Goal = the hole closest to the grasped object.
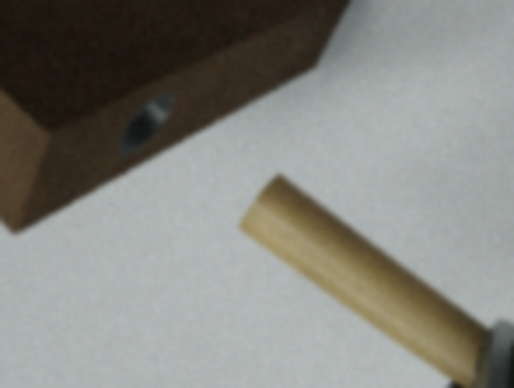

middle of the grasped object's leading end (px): (259, 201)
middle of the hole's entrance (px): (146, 124)
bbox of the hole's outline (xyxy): [121, 97, 169, 151]
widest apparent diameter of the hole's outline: 68 px
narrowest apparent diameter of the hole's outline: 25 px
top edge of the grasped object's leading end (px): (280, 173)
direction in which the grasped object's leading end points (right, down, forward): [-0.81, -0.58, 0.08]
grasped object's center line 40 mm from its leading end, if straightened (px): (427, 339)
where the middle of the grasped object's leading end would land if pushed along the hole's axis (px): (145, 103)
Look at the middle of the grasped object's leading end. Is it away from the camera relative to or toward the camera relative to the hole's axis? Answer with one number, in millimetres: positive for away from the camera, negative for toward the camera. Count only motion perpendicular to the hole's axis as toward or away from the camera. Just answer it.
-7.4
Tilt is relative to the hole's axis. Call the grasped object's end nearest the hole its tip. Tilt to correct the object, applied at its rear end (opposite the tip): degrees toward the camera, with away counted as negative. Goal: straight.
6°
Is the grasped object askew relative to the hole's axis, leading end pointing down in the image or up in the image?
down
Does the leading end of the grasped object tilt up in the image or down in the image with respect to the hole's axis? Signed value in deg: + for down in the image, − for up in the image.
3
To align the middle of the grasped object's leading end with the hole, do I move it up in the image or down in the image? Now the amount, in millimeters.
down, 3.1 mm
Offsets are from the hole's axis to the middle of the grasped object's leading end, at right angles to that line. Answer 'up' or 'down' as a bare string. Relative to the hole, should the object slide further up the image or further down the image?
down
